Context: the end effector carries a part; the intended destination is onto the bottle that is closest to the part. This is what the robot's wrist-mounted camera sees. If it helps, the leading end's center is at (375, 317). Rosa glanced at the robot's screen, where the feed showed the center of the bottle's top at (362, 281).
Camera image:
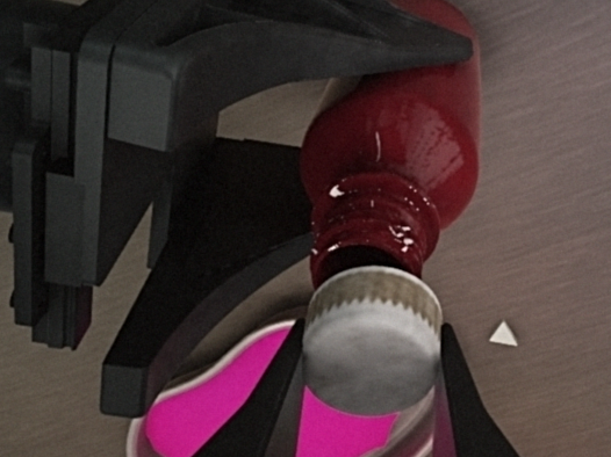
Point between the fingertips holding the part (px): (378, 344)
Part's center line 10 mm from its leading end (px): (371, 352)
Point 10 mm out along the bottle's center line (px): (355, 313)
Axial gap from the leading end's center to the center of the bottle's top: 6 mm
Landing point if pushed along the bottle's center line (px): (379, 297)

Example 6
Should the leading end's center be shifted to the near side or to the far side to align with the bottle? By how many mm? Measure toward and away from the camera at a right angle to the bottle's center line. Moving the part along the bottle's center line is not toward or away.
4 mm to the near side

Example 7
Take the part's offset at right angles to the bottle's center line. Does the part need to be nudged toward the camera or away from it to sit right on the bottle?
Toward it

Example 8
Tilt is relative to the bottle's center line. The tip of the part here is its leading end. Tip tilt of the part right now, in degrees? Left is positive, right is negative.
+3°

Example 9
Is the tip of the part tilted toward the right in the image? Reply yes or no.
no
